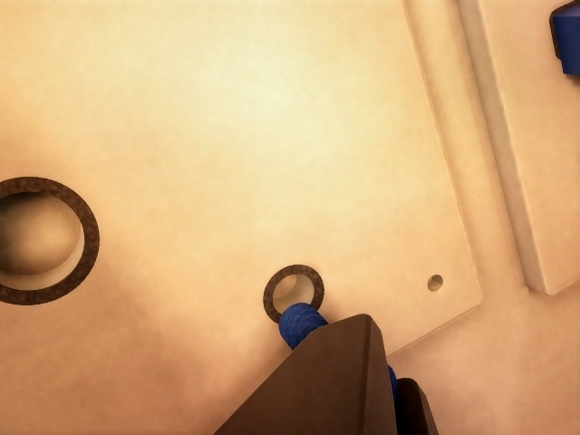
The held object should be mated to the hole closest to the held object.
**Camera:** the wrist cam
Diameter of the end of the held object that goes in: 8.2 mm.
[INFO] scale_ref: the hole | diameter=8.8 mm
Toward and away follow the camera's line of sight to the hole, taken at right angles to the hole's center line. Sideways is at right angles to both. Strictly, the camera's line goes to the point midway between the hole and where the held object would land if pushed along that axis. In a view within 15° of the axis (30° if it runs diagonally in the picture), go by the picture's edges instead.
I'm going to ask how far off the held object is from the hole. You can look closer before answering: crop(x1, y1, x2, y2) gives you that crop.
crop(220, 240, 350, 370)
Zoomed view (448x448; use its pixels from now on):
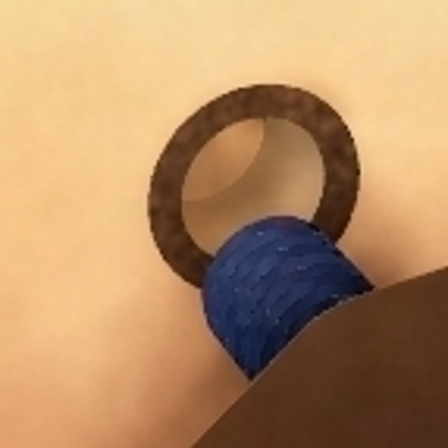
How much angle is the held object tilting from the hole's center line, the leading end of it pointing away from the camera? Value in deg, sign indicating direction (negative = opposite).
-1
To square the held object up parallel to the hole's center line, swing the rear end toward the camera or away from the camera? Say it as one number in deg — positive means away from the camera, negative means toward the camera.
-1
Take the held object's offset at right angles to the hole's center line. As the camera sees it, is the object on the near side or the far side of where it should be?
the far side
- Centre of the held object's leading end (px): [267, 281]
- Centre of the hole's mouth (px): [255, 191]
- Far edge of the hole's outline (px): [302, 241]
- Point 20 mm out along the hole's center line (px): [405, 343]
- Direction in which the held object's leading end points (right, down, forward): [-0.35, -0.29, 0.89]
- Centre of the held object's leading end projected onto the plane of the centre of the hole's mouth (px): [252, 265]
